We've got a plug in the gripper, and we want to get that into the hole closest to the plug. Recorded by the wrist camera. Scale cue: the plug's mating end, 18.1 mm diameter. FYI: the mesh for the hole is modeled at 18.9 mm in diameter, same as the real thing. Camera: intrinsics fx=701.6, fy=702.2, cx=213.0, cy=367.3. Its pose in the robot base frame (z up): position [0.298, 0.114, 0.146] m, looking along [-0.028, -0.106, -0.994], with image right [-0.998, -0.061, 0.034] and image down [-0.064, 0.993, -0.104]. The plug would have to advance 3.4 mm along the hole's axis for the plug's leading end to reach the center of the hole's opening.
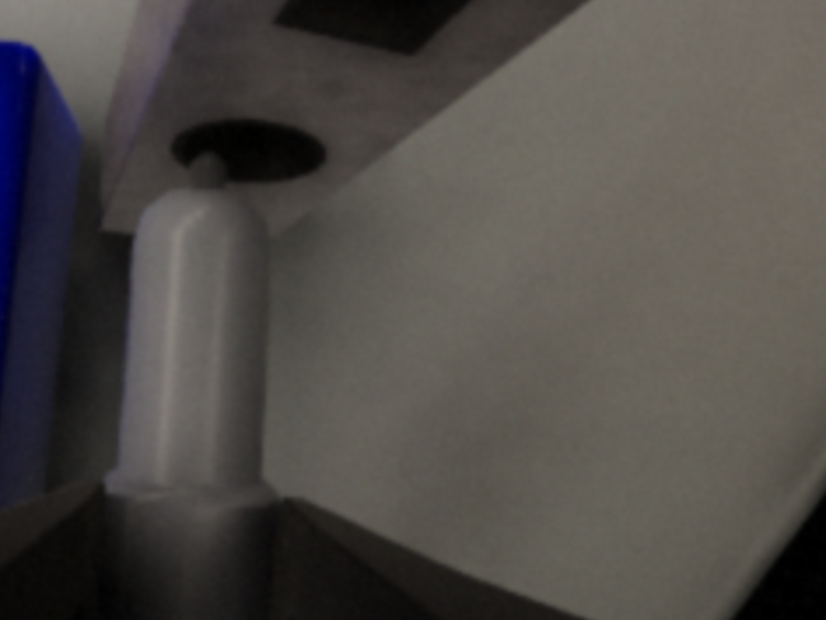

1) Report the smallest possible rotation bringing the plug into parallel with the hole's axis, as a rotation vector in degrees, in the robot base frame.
[5, 0, 0]

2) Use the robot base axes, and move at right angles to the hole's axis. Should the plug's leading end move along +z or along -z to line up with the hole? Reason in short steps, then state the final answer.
Move right ≈ 5.3 mm, along [-1.00, 0.00, 0.03]
Move farther from the camera ≈ 7.5 mm, along [-0.03, 0.00, -1.00]
z: 5.3 × 0.03 + 7.5 × -1.0 = -7.3 mm
=> -z

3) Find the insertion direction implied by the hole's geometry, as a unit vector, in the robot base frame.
[0.00, -1.00, 0.00]

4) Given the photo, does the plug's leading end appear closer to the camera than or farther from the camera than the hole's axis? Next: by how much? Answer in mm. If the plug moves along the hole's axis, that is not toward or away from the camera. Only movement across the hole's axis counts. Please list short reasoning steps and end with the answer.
Leading end at (209, 153), hole at (248, 154)
Gap along the axis ≈ 3.4 mm
Pushed straight in, it lands at (210, 129)
Its miss has a component of 23.5 px closer to the camera
Scale that way ≈ 3.12 px/mm
Offset = 23.5 / 3.12 = 7.5 mm
=> Closer, 7.5 mm

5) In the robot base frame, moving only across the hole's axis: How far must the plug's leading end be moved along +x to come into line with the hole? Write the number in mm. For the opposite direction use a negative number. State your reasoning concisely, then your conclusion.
Move right ≈ 5.3 mm, along [-1.00, 0.00, 0.03]
Move farther from the camera ≈ 7.5 mm, along [-0.03, 0.00, -1.00]
x: 5.3 × -1.0 + 7.5 × -0.03 = -5.5 mm
=> -5.5

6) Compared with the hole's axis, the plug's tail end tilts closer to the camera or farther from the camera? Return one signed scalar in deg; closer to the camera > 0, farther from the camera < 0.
-5

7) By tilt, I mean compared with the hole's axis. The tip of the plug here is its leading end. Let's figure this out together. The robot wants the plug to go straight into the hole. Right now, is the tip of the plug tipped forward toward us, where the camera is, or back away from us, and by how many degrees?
Forward toward us, 5 degrees.
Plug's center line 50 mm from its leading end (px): (186, 537)
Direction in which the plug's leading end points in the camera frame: [0.06, -1.00, 0.02]
